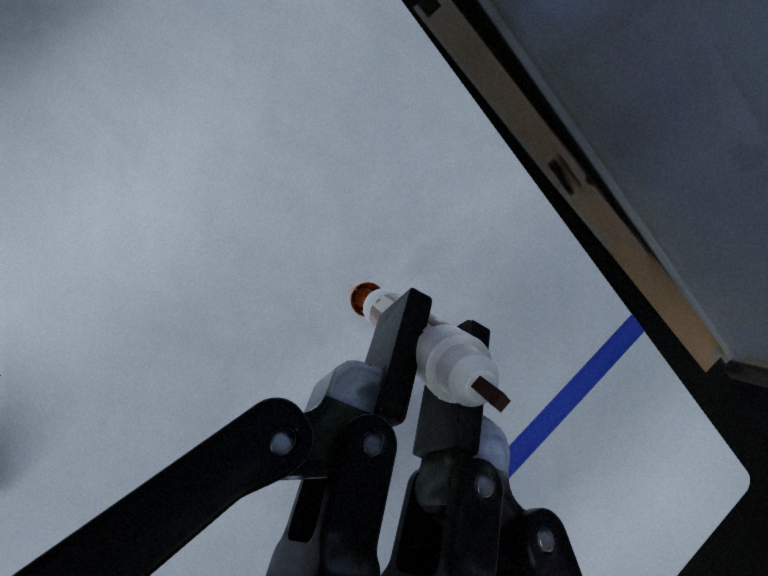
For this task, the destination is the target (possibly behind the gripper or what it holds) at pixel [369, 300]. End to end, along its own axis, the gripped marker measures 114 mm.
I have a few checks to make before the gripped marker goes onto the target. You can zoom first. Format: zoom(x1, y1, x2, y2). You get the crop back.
zoom(330, 240, 430, 340)
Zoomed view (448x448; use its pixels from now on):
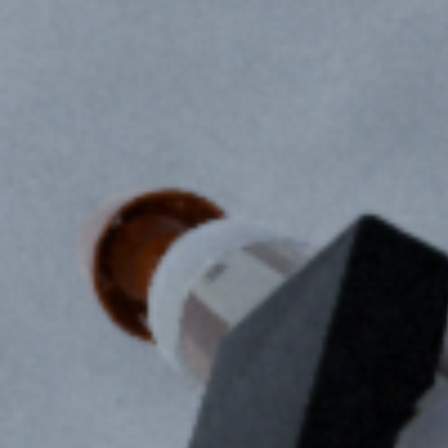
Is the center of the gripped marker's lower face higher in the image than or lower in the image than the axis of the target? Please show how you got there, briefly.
Leading end at (233, 303), target at (179, 272)
Gap along the axis ≈ 18.1 mm
Pushed straight on, it lands at (196, 283)
Its miss has a component of 11.6 px down in the image
Scale that way ≈ 8.83 px/mm
Offset = 11.6 / 8.83 = 1.3 mm
Answer: lower
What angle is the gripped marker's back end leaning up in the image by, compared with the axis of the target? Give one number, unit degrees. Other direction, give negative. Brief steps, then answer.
Leading end at (233, 303)
50 mm back along its center line: (365, 407)
If it were straight, that would be at (384, 384)
The difference has a component of 22.6 px down in the image
At about 13.01 px/mm, that's 22.6 / 13.01 = 1.7 mm
Its back end leans asin(1.7 / 50) = 2° that way, so its leading end points up in the image
Answer: -2
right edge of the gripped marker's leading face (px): (317, 300)
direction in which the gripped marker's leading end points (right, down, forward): [-0.21, -0.11, 0.97]
